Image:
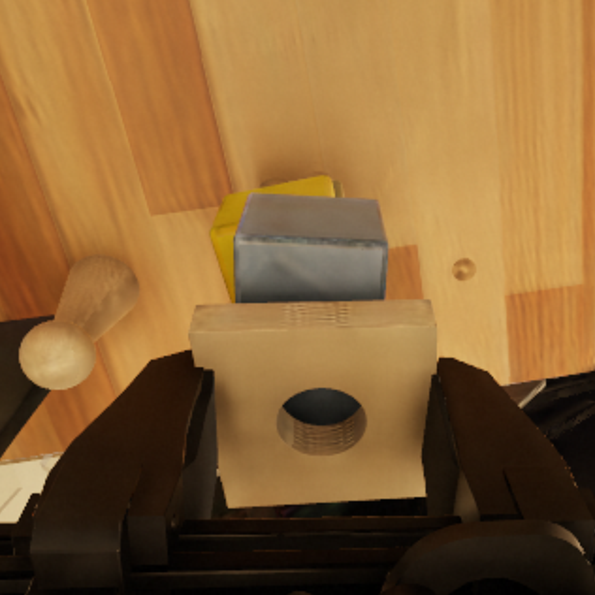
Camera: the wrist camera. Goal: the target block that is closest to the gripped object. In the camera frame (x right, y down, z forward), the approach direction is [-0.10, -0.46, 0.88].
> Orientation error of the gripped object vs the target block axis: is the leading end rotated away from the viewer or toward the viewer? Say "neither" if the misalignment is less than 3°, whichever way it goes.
toward
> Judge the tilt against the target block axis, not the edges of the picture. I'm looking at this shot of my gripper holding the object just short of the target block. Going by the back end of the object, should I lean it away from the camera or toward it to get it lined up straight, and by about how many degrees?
Toward the camera, 7°
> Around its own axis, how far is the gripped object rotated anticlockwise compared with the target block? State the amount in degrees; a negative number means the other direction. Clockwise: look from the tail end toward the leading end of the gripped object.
6
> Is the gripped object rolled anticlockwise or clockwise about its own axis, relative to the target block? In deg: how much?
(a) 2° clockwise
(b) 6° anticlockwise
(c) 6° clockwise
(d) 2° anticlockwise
b
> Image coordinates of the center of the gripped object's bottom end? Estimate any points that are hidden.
(323, 392)
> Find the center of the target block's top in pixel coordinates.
(308, 378)
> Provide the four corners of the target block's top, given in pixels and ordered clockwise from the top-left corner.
(231, 235), (391, 242), (371, 494), (238, 494)
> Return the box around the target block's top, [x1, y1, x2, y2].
[231, 235, 391, 494]
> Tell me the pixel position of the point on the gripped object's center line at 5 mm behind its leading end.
(323, 408)
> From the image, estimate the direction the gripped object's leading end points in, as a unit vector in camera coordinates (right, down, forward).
[-0.10, -0.56, 0.82]
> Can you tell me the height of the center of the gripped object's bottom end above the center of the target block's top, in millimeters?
5.4 mm
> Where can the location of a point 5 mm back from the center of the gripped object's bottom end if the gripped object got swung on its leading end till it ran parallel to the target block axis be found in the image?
(323, 405)
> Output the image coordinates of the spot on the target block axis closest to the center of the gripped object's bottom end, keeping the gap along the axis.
(308, 392)
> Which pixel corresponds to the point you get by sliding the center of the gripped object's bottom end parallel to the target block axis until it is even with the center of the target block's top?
(324, 378)
